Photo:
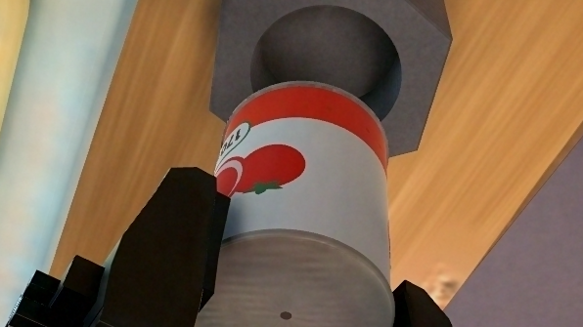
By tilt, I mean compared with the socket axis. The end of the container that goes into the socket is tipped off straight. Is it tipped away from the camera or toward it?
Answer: toward

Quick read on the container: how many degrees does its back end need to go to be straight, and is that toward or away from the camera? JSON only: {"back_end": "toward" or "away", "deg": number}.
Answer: {"back_end": "toward", "deg": 4}

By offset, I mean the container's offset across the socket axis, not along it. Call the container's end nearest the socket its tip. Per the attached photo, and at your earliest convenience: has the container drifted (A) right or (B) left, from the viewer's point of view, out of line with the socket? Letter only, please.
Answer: B

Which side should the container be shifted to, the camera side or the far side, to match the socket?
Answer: The camera side, 5 mm.
